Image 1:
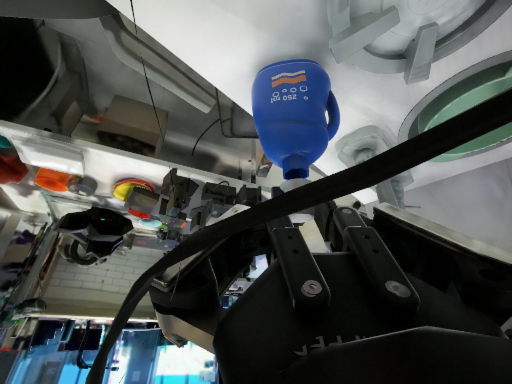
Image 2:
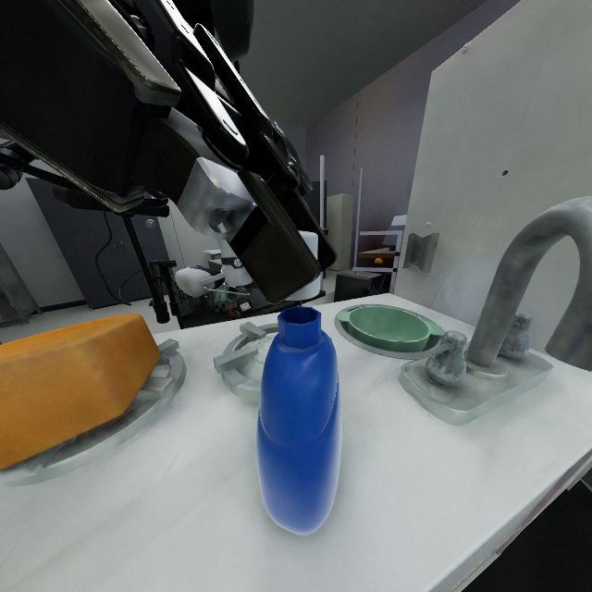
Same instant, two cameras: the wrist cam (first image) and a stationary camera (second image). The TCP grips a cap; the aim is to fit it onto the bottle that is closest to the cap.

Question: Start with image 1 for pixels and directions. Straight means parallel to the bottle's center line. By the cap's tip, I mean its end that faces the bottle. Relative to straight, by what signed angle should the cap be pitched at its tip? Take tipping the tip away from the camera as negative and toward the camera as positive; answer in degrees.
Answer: -6°
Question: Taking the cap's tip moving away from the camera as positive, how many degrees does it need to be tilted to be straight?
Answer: 6°
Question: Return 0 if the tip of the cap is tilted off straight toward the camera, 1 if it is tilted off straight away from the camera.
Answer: 0
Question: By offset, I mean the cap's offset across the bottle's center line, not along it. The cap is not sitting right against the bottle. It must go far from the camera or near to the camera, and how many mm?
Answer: Far from the camera, by 3.9 mm.
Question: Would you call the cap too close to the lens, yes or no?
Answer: Yes
